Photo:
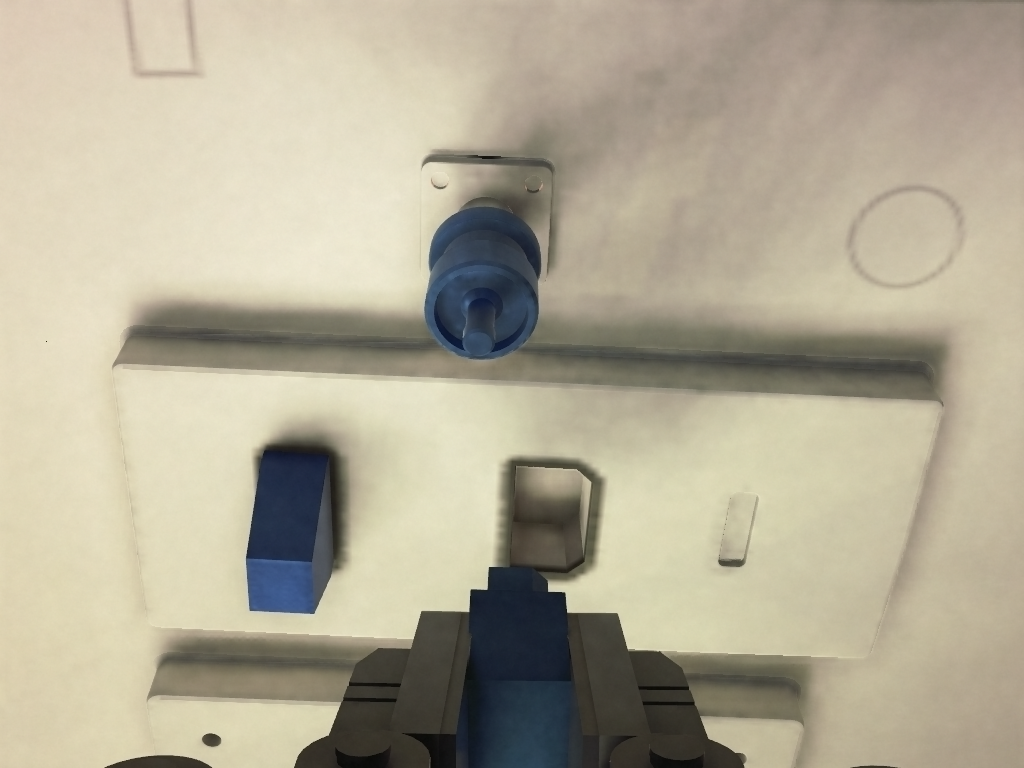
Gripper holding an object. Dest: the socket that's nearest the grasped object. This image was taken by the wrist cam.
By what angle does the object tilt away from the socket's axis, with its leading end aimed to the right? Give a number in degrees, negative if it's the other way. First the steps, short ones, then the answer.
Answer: Leading end at (517, 618)
20 mm back along its center line: (517, 719)
If it were straight, that would be at (517, 735)
The difference has a component of 0.4 px to the right
At about 8.34 px/mm, that's 0.4 / 8.34 = 0.0 mm
Its tail end leans asin(0.0 / 20) = 0° that way
Final answer: 0
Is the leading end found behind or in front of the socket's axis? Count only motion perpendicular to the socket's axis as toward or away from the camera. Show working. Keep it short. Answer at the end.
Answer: Leading end at (517, 618), socket at (550, 521)
Gap along the axis ≈ 21.3 mm
Pushed straight in, it lands at (516, 518)
Its miss has a component of 3.8 px toward the viewer
Scale that way ≈ 5.23 px/mm
Offset = 3.8 / 5.23 = 0.7 mm
Final answer: in front
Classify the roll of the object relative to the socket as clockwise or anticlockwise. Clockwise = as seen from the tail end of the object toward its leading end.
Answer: anticlockwise
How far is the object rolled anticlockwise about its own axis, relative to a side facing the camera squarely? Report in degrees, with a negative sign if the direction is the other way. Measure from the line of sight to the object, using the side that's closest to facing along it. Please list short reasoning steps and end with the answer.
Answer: Across its leading end, its midline runs from (487, 618) to (546, 619)
Square to the camera, that would run from (487, 618) to (546, 618)
So it's rolled about 1° clockwise
Final answer: -1
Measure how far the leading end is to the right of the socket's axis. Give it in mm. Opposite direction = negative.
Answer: -5.0
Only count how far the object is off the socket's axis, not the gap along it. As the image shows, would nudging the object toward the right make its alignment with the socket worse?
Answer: No
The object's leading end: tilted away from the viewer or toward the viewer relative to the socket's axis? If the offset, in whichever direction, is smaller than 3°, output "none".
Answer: away
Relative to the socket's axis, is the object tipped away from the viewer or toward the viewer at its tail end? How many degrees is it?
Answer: 7° toward
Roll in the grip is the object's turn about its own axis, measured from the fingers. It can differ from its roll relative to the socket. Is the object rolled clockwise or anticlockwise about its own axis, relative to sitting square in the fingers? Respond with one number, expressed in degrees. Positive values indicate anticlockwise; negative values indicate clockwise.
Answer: 0
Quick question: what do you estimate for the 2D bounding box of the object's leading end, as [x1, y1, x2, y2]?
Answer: [487, 566, 547, 668]
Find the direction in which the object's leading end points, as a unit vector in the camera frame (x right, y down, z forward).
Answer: [0.00, -0.43, 0.90]
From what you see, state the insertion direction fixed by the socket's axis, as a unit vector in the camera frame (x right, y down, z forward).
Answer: [0.00, -0.54, 0.84]
